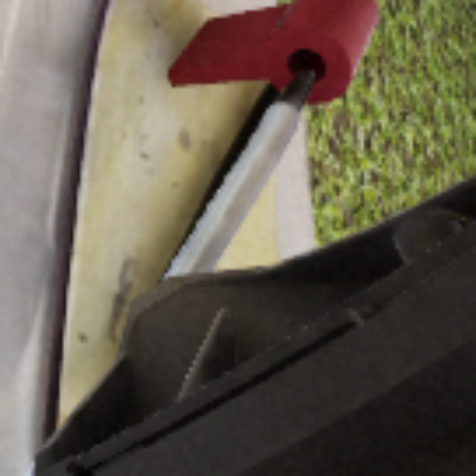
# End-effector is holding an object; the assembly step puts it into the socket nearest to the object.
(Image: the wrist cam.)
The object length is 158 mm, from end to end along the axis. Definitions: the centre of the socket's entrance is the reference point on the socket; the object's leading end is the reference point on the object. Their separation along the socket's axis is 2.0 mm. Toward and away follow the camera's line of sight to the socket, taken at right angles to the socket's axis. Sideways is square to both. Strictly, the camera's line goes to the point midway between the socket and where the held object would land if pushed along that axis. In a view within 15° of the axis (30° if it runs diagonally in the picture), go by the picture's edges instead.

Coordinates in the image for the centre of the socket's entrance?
(306, 65)
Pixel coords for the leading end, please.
(309, 72)
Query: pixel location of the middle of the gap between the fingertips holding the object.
(167, 304)
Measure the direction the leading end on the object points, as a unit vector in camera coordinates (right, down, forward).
[0.39, -0.60, 0.70]
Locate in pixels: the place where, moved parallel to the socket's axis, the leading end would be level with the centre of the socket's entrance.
(311, 69)
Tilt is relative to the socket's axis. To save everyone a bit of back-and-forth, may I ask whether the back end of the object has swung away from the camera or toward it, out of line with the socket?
Away
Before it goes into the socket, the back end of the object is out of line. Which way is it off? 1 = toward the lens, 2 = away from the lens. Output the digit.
2
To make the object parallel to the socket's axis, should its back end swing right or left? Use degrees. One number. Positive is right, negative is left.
2
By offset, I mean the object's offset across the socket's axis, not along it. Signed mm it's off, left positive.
-1.8 mm
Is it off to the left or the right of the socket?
right
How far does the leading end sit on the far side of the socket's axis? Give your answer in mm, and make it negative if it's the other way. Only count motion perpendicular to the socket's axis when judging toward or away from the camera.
0.3
